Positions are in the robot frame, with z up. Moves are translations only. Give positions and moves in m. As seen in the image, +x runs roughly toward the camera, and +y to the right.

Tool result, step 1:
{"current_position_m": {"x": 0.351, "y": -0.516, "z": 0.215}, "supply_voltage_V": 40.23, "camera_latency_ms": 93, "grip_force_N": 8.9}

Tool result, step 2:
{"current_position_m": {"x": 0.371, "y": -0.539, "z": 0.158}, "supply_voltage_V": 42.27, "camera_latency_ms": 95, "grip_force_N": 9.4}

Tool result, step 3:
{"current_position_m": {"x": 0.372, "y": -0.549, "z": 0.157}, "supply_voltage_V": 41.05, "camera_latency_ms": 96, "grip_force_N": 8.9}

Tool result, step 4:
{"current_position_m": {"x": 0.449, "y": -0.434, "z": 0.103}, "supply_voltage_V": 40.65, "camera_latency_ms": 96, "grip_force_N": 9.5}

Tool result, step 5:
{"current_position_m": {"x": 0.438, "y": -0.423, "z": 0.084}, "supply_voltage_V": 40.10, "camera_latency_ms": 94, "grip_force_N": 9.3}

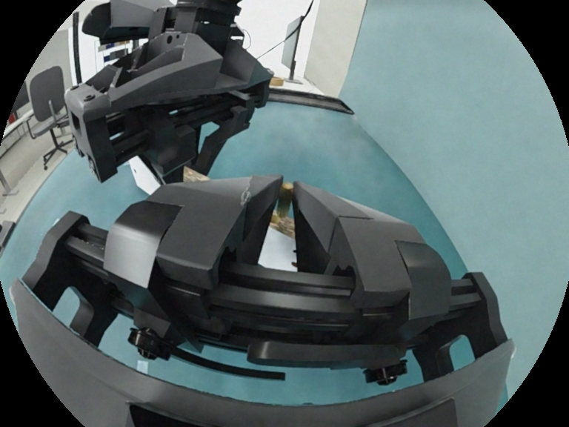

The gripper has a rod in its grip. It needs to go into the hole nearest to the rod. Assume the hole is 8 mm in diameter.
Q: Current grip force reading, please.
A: 9.3 N

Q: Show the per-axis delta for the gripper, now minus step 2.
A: {"x": 0.067, "y": 0.116, "z": -0.074}

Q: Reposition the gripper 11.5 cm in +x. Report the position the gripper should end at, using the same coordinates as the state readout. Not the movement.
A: {"x": 0.553, "y": -0.423, "z": 0.084}
